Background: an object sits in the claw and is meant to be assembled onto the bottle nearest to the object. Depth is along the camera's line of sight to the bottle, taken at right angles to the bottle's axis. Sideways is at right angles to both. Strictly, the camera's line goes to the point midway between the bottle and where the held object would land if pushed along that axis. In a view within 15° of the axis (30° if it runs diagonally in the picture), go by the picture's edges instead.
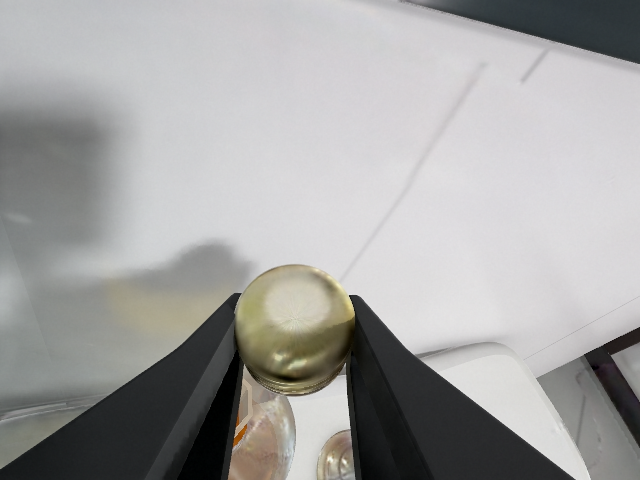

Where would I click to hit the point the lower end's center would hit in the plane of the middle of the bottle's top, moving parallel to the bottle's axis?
(264, 383)

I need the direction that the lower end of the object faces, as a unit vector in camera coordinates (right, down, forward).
[-0.07, 0.44, 0.89]

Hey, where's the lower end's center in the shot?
(295, 339)

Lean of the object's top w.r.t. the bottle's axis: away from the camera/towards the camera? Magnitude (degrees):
towards, 17.4 degrees

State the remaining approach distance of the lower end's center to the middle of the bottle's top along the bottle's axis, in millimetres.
35.0 mm

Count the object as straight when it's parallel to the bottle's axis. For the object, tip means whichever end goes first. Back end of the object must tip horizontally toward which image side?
Right

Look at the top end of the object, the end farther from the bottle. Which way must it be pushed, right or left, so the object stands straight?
Right

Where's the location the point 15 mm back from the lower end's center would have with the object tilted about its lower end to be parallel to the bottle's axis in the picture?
(313, 313)

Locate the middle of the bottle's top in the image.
(216, 402)

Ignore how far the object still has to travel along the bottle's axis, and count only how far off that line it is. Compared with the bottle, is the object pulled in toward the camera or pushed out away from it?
Pushed out

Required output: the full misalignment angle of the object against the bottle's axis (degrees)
19.2 degrees
